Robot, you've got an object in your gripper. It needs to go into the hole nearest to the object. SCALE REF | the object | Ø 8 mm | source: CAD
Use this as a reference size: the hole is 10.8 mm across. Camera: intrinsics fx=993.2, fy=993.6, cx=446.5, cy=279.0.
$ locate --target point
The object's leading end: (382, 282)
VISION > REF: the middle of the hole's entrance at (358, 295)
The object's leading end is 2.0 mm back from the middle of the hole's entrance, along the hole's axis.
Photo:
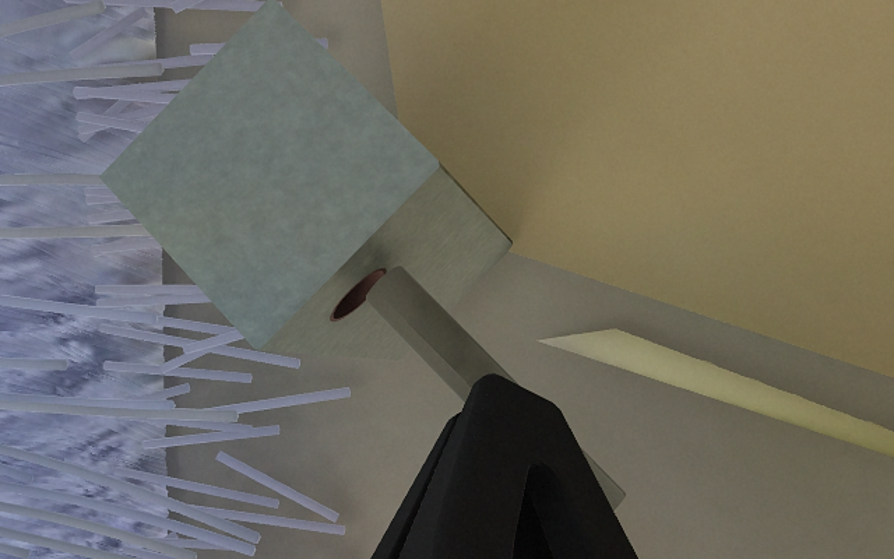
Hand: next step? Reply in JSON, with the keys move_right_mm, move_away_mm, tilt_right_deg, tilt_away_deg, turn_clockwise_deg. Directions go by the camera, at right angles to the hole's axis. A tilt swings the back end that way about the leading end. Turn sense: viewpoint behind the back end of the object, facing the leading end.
{"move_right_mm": -4.2, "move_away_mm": 2.7, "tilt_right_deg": -1, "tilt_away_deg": -2, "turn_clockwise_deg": 0}
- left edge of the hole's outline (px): (334, 318)
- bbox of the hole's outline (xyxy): [333, 270, 383, 318]
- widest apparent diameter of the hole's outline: 67 px
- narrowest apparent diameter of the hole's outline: 17 px
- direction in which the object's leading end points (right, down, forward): [-0.70, -0.70, 0.18]
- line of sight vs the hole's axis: 75°
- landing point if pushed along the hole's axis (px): (374, 273)
